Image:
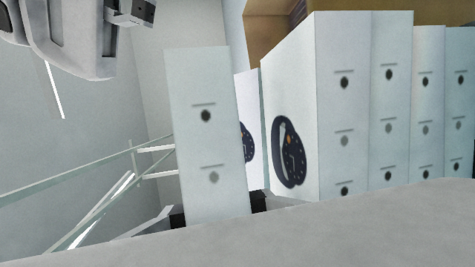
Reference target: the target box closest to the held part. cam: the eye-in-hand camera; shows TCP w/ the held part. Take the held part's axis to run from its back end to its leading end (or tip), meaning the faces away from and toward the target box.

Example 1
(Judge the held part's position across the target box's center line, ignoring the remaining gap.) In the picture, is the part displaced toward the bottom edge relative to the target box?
Yes
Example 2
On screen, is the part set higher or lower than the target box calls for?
lower
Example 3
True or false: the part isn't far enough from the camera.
False
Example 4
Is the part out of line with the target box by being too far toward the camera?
No
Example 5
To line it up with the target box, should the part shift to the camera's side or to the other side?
the camera's side
